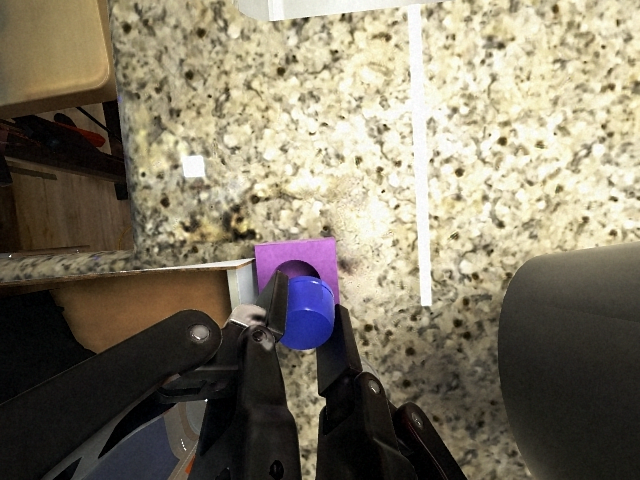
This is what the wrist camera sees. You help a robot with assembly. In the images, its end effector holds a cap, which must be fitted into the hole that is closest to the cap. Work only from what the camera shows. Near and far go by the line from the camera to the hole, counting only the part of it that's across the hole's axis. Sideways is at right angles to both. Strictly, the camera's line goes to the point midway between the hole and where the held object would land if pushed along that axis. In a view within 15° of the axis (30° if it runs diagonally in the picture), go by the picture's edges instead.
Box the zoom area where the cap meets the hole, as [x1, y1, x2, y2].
[230, 200, 380, 350]
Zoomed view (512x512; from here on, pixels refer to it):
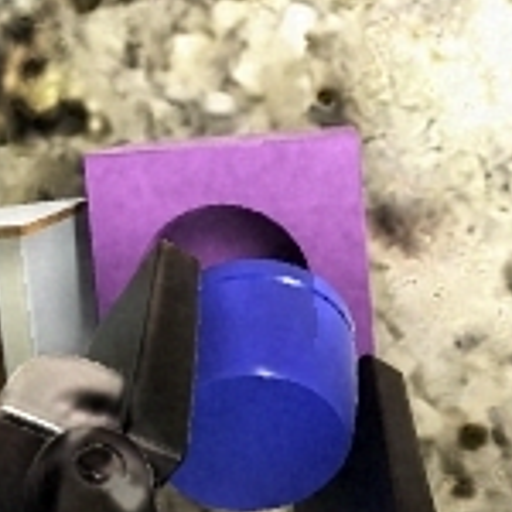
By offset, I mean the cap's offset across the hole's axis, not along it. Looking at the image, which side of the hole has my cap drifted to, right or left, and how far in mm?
Right, 7.8 mm
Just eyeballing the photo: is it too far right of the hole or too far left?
It's too far right.
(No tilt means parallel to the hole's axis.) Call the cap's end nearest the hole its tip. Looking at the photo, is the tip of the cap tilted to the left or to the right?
To the left.
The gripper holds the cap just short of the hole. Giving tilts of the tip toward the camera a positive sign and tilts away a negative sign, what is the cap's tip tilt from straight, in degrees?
+18°
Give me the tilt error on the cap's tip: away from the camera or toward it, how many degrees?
Toward the camera, 18°
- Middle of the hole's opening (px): (223, 291)
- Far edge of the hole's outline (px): (188, 371)
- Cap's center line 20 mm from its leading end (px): (252, 438)
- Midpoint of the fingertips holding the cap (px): (249, 352)
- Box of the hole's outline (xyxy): [134, 204, 312, 378]
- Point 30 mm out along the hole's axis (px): (192, 347)
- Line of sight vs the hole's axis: 17 degrees
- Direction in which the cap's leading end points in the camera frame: [-0.06, -0.43, 0.90]
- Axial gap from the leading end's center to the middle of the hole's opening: 19.6 mm
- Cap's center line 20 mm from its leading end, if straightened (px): (236, 387)
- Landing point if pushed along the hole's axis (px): (264, 302)
